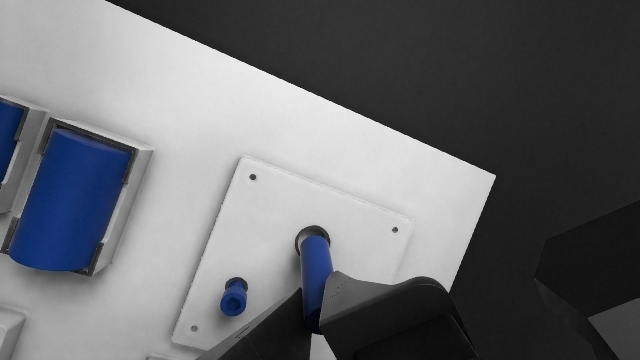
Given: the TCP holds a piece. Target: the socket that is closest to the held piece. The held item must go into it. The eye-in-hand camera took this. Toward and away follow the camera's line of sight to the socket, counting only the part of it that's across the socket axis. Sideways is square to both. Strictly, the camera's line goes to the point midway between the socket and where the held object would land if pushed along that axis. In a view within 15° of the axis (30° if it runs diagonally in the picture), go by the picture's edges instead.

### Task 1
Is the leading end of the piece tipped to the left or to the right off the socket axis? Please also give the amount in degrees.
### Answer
Right, 13°
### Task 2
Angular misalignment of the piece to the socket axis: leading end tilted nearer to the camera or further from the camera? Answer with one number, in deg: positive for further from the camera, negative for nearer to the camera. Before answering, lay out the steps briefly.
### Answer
Leading end at (314, 247)
30 mm back along its center line: (319, 287)
If it were straight, that would be at (324, 267)
The difference has a component of 16.3 px further from the camera
At about 2.04 px/mm, that's 16.3 / 2.04 = 8.0 mm
Its back end leans asin(8.0 / 30) = 15° that way, so its leading end points nearer to the camera
So: -15
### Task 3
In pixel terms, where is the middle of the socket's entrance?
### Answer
(312, 243)
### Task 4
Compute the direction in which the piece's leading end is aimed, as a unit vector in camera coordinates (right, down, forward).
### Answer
[-0.10, -0.42, 0.90]
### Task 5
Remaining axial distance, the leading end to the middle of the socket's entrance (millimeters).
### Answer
7.9 mm
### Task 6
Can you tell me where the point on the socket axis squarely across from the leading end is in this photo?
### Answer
(314, 247)
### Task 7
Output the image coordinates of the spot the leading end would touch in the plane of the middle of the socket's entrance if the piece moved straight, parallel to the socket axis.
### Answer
(312, 242)
